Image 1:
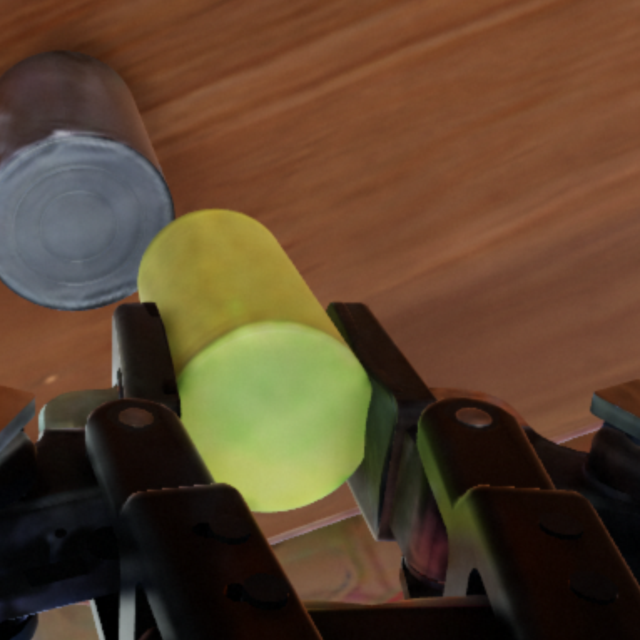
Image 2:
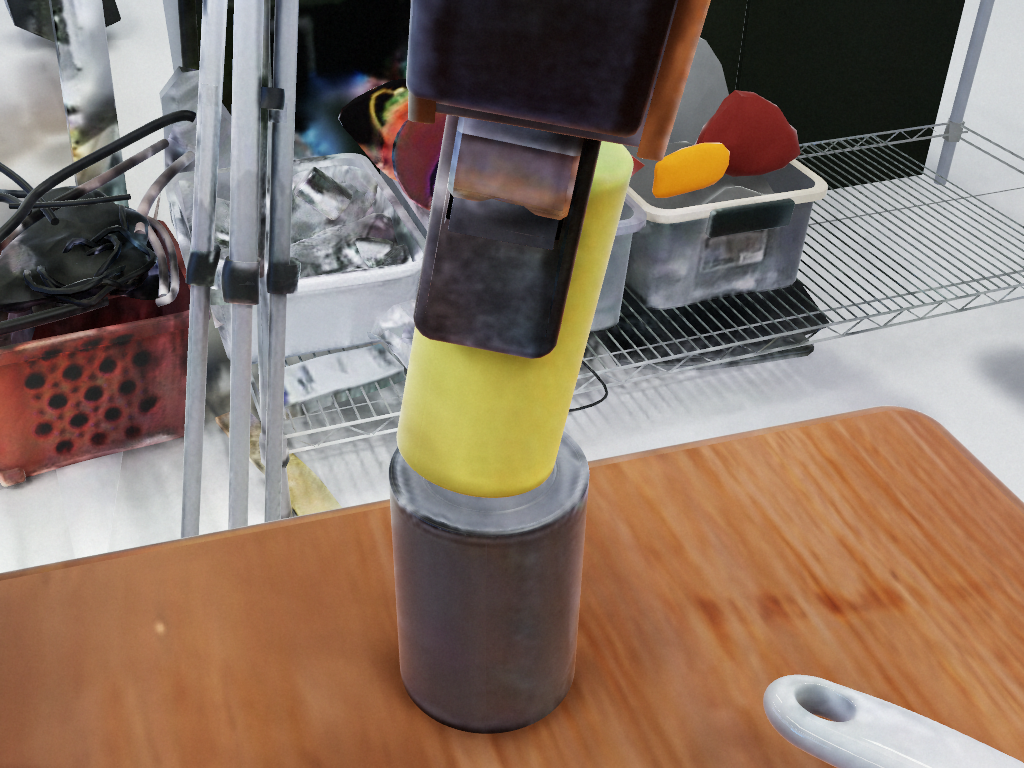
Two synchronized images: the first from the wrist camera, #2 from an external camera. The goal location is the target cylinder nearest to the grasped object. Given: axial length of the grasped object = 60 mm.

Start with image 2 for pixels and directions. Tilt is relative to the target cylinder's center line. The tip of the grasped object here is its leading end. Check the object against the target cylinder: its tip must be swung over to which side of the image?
Right
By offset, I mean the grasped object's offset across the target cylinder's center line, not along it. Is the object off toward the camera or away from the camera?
toward the camera
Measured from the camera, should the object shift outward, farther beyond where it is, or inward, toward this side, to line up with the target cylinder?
Outward
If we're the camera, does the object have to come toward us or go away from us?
away from us
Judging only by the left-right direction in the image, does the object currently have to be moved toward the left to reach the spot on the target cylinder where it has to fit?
No
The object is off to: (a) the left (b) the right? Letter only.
a
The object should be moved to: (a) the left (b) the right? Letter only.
b
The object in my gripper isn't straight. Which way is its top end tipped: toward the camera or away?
Away from the camera.
